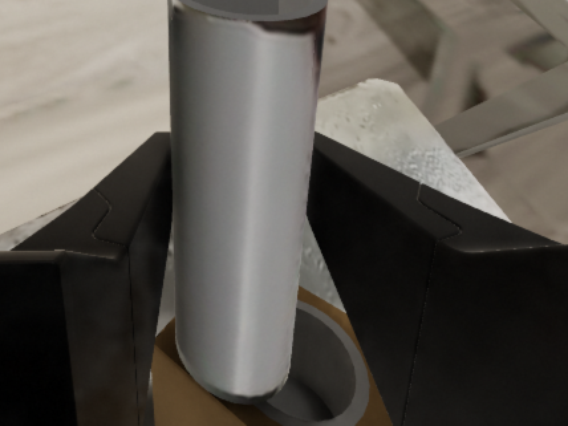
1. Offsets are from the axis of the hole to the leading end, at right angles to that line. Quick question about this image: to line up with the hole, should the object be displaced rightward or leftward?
It should be displaced rightward.
